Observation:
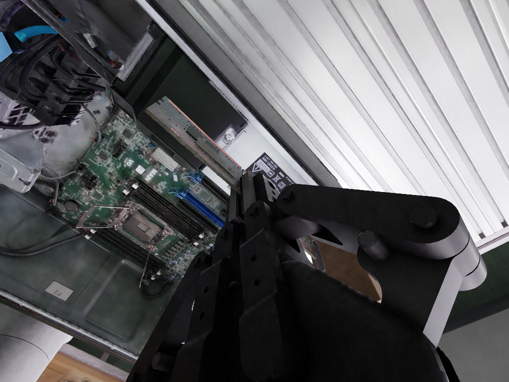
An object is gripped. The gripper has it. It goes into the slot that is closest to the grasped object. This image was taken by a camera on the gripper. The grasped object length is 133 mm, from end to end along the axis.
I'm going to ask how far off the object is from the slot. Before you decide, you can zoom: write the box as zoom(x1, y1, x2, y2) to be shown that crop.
zoom(190, 120, 420, 350)
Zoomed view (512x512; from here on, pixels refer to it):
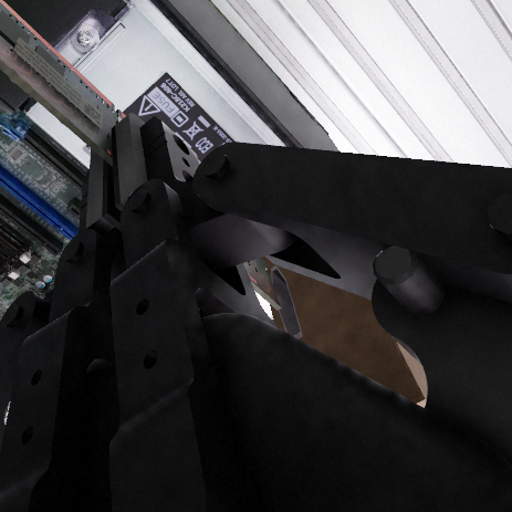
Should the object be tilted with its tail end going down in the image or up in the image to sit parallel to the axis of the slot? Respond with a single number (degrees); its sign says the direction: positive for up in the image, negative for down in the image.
0.3
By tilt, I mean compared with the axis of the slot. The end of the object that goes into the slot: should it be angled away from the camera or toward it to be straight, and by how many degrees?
Toward the camera, 6.0°
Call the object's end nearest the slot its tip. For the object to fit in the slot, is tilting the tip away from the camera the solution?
No
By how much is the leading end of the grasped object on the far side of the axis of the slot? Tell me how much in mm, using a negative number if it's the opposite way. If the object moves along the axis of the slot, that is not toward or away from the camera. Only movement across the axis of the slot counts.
-10.9
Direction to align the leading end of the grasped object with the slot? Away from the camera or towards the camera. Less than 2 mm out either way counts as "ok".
away
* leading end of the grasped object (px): (267, 273)
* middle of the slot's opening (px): (283, 300)
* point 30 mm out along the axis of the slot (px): (230, 251)
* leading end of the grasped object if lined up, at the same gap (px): (246, 266)
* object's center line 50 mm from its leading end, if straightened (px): (163, 177)
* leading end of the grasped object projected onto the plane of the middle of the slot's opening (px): (305, 308)
